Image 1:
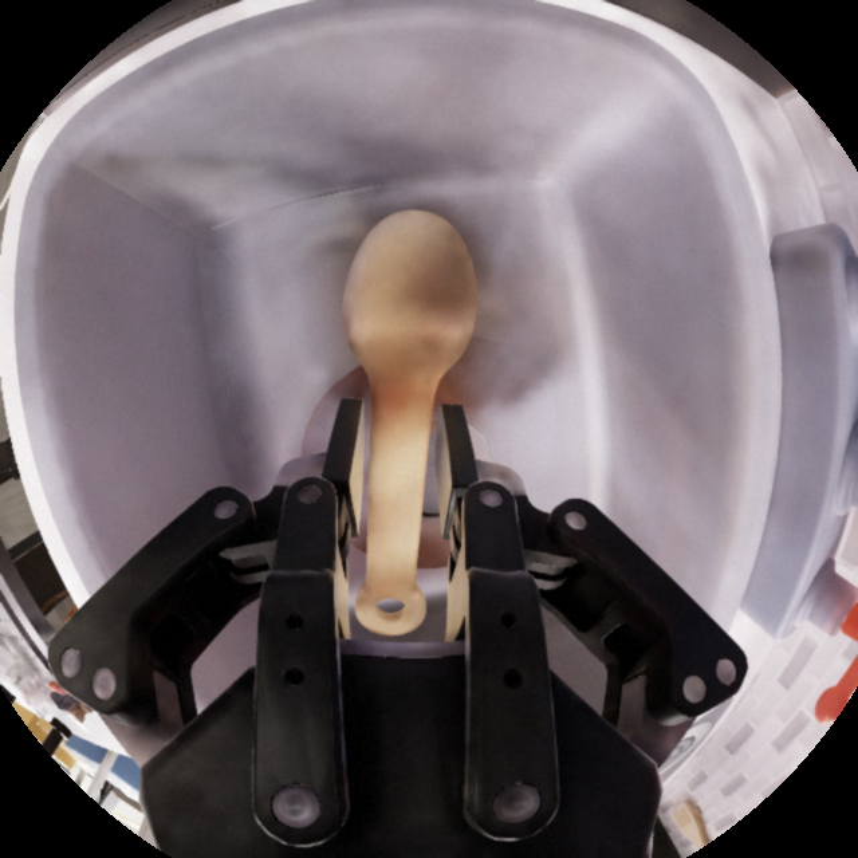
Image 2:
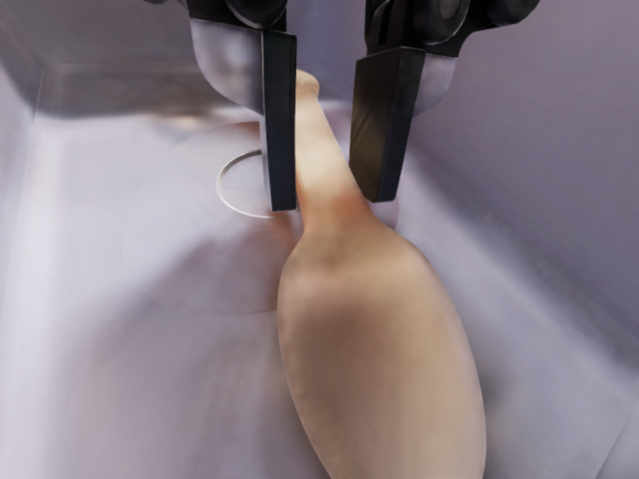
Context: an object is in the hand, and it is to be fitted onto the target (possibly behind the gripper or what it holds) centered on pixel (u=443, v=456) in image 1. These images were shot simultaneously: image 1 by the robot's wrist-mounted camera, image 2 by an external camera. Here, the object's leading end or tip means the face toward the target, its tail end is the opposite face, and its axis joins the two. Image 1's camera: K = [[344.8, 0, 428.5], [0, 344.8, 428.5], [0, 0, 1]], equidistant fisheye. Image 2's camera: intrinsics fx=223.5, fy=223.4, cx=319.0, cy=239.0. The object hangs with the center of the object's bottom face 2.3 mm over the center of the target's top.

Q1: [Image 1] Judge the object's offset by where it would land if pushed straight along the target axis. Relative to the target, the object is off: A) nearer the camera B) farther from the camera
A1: A
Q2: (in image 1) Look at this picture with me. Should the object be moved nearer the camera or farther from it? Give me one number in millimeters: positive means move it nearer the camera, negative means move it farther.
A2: -10.1 mm
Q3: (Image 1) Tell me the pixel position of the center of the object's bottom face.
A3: [392, 442]
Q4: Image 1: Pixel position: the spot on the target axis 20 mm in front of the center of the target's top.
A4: [452, 474]
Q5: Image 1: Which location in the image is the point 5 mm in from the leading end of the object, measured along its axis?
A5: [392, 446]
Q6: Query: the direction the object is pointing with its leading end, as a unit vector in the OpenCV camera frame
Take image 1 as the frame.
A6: [-0.10, -0.19, 0.98]
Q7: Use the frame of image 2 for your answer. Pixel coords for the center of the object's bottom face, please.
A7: [326, 188]
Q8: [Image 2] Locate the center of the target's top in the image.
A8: [273, 187]
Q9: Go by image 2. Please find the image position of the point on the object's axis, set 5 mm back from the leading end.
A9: [328, 177]
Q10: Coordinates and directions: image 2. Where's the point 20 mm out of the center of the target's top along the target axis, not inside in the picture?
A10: [272, 134]
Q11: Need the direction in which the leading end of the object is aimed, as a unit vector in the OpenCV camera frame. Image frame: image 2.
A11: [-0.15, 0.56, 0.81]
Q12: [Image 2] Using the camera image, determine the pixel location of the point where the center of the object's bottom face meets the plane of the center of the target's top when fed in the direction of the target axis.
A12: [325, 193]
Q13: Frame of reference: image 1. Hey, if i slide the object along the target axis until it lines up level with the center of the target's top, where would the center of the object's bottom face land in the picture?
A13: [392, 441]
